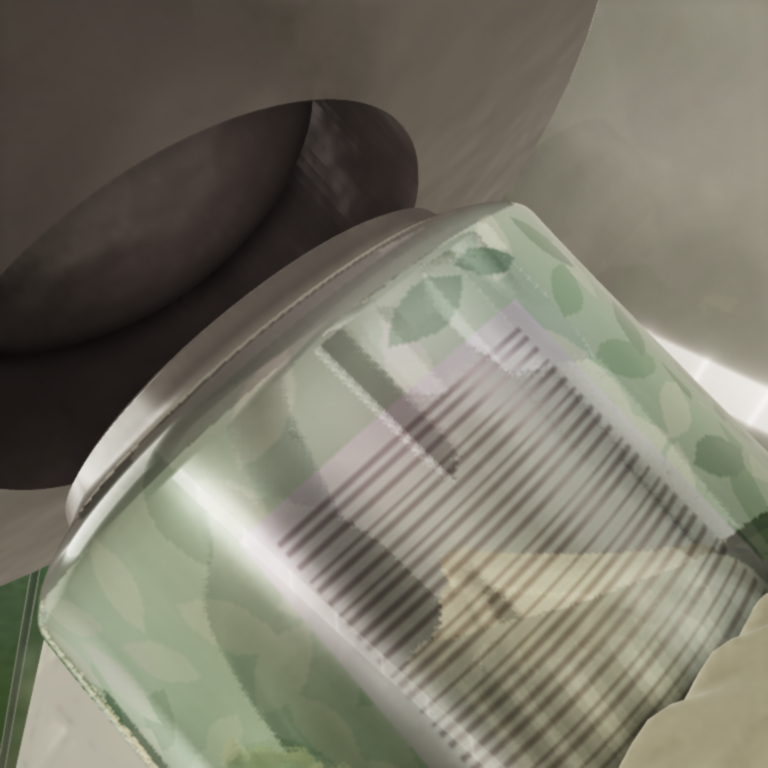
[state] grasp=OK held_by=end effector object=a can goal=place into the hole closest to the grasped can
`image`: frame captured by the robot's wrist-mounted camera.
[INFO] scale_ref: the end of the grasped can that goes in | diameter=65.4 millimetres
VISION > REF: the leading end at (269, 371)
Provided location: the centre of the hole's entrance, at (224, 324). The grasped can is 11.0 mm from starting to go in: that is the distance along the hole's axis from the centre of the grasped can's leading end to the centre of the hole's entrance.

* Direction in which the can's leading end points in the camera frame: [-0.67, -0.74, 0.09]
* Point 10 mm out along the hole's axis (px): (270, 382)
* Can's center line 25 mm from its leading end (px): (414, 535)
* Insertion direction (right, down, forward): [-0.63, -0.75, 0.18]
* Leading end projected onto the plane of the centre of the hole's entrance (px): (214, 302)
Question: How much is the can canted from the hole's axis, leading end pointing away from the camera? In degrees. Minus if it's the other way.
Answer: -5.1
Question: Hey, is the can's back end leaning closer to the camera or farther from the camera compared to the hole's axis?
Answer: Farther
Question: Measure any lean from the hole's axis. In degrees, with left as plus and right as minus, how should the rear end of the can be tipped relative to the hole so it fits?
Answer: +2.8°
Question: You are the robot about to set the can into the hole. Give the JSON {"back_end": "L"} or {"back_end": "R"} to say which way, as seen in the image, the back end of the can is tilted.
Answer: {"back_end": "R"}
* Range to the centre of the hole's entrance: 8.2 cm
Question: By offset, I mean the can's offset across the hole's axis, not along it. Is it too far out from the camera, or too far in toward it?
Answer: Too far in toward the camera, 6.8 mm.
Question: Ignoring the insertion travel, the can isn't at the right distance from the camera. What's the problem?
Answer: It's too close to the camera.
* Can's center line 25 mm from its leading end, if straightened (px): (407, 543)
